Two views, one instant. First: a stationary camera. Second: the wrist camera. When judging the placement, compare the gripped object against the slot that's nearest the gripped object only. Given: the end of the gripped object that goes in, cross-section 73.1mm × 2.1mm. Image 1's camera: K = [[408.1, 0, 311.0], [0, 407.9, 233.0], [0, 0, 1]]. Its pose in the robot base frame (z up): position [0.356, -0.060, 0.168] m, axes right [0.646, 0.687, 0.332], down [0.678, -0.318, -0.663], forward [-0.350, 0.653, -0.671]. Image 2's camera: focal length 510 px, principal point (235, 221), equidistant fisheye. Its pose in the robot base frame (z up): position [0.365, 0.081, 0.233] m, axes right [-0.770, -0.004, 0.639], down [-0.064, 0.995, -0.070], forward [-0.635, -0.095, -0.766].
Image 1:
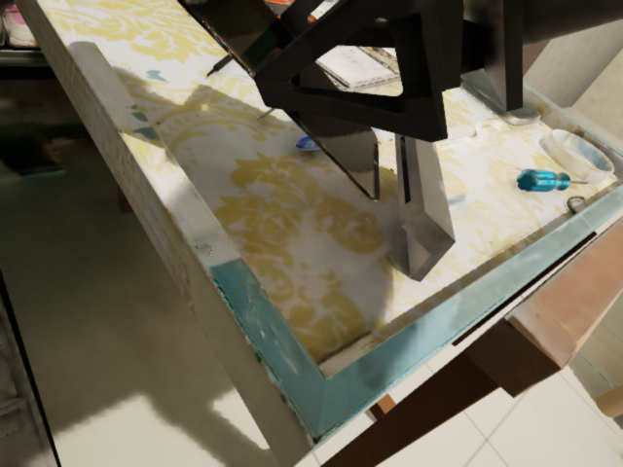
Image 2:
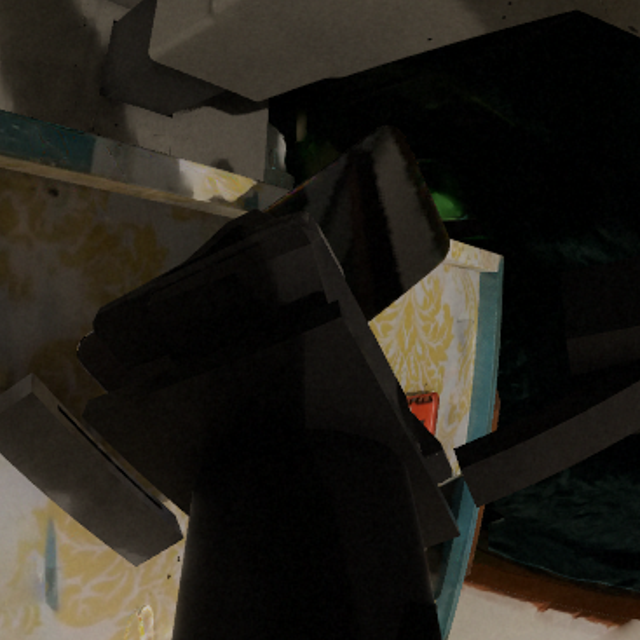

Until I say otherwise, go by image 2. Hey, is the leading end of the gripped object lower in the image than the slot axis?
no
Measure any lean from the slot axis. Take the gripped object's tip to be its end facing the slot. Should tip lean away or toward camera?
toward
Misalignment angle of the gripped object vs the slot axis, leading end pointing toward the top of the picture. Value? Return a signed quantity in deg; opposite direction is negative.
1
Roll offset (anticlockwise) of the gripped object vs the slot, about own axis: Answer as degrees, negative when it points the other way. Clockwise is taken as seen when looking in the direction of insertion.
0
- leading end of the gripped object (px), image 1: (378, 168)
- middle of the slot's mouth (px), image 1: (404, 166)
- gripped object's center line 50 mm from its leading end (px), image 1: (324, 108)
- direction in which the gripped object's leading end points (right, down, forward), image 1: [0.66, 0.58, 0.47]
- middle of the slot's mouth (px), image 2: (113, 463)
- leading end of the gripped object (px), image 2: (122, 409)
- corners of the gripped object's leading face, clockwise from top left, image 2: (75, 357), (164, 450), (165, 453), (75, 360)
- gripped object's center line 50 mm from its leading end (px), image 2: (219, 343)
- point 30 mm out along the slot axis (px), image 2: (170, 426)
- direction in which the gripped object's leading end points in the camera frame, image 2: [-0.81, 0.57, -0.10]
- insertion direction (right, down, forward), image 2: [-0.81, 0.56, -0.18]
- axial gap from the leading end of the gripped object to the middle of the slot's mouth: 18.0 mm
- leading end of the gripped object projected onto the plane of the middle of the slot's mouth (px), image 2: (88, 431)
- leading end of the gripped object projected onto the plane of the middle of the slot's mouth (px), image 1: (396, 186)
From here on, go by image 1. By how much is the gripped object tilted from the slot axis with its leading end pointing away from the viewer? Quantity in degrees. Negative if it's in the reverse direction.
3
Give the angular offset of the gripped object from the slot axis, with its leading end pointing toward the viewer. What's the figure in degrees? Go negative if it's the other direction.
-3
